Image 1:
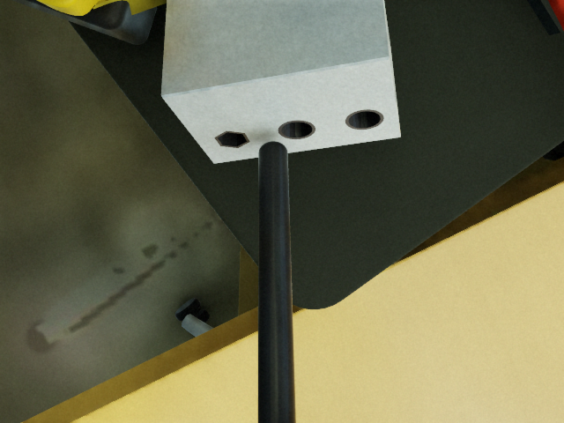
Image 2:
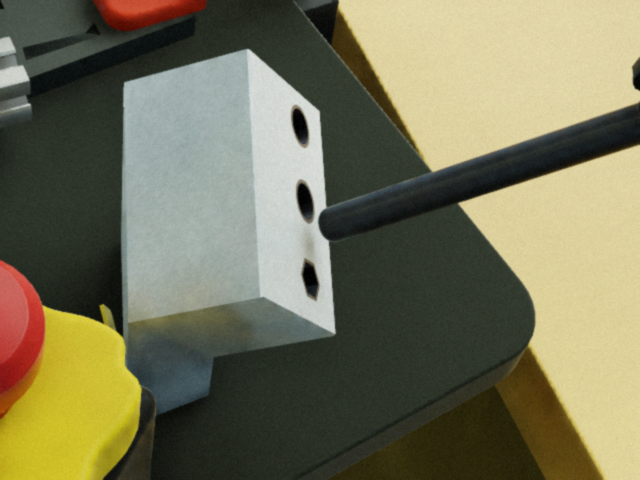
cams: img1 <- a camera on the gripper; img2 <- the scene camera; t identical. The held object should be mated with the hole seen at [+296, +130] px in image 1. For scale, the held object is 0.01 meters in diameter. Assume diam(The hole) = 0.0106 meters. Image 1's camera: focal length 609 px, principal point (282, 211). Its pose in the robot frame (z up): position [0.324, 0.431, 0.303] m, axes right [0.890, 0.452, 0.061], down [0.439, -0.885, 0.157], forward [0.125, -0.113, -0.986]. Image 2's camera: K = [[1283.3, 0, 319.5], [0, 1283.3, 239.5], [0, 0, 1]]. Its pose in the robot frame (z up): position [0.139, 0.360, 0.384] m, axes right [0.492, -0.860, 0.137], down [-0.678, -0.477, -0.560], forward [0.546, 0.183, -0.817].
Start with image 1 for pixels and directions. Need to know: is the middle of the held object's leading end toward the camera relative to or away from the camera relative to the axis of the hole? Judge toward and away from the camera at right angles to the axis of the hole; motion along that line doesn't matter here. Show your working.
Image 1: leading end at (273, 146), hole at (296, 130)
Image 2: leading end at (323, 227), hole at (305, 201)
Let g be the gap along the axis, d the offset away from image 1's camera, and s the offset to the right in image 1
s ≈ -8.3 mm
In image 1 it looks 5.4 mm out along the axis: 0.86 g + 0.51 d + 0.01 s = 5.4
In image 2 it looks 8.2 mm across the axis (down is positive): 0.58 d - 0.82 s = 8.2
Solving: g = 5.0 mm, d = 2.4 mm
Answer: Away
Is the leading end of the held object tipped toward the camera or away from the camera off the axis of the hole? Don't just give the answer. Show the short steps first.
If it were straight, the held object would be seen about 61° from end-on
It's seen about 51° from end-on
Its rear end leans 61 - 51 = 10° toward the camera, so its leading end points away from the camera
Answer: Away
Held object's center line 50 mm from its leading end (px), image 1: (274, 278)
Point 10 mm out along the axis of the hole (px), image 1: (297, 155)
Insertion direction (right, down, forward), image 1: [-0.02, -0.92, 0.39]
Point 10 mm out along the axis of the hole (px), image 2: (337, 194)
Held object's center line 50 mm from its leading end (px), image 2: (483, 175)
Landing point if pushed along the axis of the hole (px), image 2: (308, 230)
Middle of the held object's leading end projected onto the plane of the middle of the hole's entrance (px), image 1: (272, 134)
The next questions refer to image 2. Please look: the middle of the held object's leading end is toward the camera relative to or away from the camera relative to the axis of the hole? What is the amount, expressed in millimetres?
Toward, 2.7 mm
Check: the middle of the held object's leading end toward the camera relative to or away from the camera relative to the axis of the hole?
Toward
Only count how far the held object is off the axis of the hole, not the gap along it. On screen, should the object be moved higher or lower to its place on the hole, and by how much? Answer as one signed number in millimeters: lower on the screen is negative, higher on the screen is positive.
+8.3 mm
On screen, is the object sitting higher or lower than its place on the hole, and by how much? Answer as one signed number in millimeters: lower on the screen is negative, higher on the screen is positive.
-8.3 mm
